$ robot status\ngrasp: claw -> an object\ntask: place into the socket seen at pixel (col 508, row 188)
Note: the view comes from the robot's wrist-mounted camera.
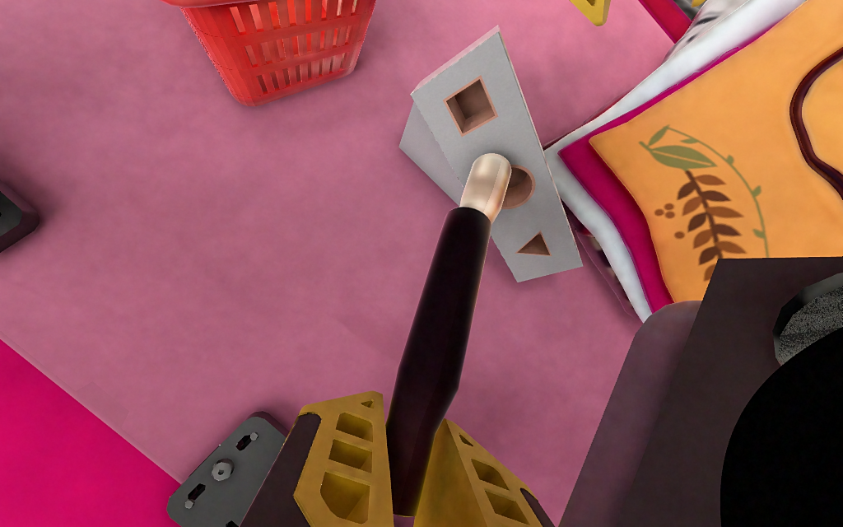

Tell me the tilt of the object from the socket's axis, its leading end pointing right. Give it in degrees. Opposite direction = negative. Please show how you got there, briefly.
Leading end at (491, 168)
50 mm back along its center line: (475, 231)
If it were straight, that would be at (490, 216)
The difference has a component of 16.2 px left
At about 2.08 px/mm, that's 16.2 / 2.08 = 7.8 mm
Its rear end leans asin(7.8 / 50) = 9° that way, so its leading end points right
=> 9
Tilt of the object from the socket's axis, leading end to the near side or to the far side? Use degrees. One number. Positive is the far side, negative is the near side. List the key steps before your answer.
Leading end at (491, 168)
50 mm back along its center line: (475, 231)
If it were straight, that would be at (490, 216)
The difference has a component of 15.5 px to the far side
At about 1.65 px/mm, that's 15.5 / 1.65 = 9.4 mm
Its rear end leans asin(9.4 / 50) = 11° that way, so its leading end points to the near side
=> -11
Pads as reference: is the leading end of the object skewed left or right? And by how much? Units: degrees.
1° left
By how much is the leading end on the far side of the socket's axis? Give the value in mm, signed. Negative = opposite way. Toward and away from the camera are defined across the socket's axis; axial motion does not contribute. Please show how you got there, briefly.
Leading end at (491, 168), socket at (508, 188)
Gap along the axis ≈ 4.9 mm
Pushed straight in, it lands at (491, 165)
Its miss has a component of 25.0 px to the near side
Scale that way ≈ 1.47 px/mm
Offset = 25.0 / 1.47 = 17.0 mm
=> -17.0
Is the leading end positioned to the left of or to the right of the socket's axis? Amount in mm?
9.6 mm left
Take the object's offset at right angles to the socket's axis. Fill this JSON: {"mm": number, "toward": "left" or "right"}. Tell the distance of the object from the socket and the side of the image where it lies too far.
{"mm": 9.6, "toward": "left"}
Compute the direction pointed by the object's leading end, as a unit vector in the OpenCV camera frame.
[0.29, -0.81, 0.51]
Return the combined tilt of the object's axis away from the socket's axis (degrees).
14
